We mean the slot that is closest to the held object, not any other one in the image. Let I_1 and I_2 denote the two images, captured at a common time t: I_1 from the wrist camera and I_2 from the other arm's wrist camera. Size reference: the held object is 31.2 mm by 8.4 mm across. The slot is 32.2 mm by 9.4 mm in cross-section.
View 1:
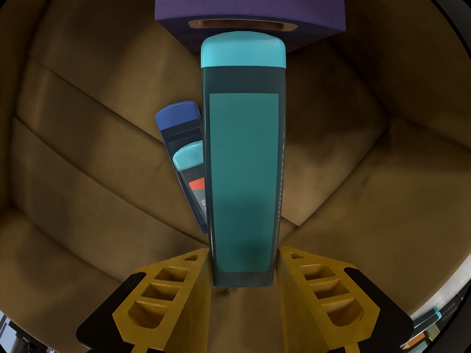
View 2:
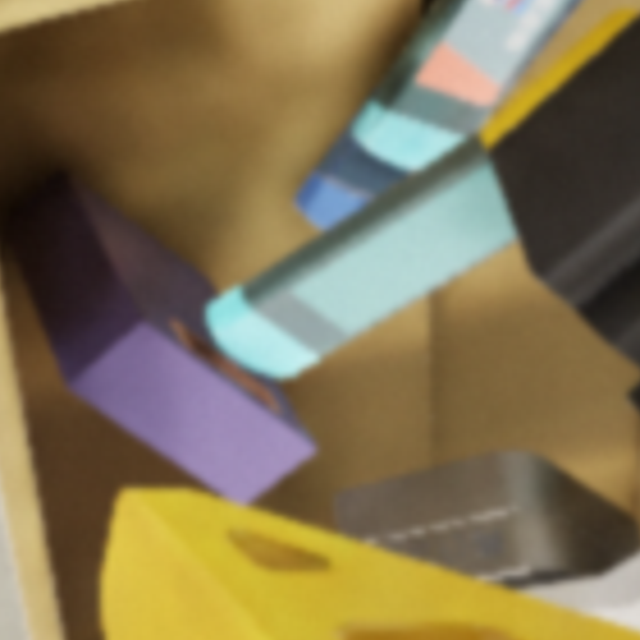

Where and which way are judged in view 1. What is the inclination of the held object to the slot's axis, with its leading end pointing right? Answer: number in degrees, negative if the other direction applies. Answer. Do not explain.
-1

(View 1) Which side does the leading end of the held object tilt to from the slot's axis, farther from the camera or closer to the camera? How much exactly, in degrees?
10° farther

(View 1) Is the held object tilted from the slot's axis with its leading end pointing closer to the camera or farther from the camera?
Farther

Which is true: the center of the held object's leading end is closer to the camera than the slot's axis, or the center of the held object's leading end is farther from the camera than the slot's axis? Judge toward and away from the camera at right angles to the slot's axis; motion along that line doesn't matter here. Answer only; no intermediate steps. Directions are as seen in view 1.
Farther

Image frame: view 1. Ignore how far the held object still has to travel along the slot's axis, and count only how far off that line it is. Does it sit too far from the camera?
Yes.

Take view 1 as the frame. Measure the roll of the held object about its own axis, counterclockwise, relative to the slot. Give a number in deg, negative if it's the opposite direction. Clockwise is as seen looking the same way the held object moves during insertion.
4

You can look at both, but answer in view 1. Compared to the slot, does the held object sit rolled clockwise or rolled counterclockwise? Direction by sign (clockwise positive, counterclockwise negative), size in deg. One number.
-4
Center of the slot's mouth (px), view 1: (243, 23)
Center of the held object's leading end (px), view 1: (243, 34)
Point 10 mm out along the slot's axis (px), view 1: (243, 47)
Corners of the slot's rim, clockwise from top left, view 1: (198, 20), (289, 24), (282, 30), (200, 27)
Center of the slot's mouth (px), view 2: (226, 366)
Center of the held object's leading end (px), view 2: (233, 351)
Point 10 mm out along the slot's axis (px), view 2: (256, 342)
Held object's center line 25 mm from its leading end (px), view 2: (314, 300)
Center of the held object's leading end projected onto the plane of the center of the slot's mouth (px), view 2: (222, 360)
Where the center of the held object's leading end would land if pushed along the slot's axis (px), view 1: (243, 25)

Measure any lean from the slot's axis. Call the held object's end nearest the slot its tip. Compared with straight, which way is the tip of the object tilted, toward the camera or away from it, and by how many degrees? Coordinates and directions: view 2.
Away from the camera, 8°

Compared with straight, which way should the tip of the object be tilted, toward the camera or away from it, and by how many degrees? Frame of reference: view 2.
Toward the camera, 8°
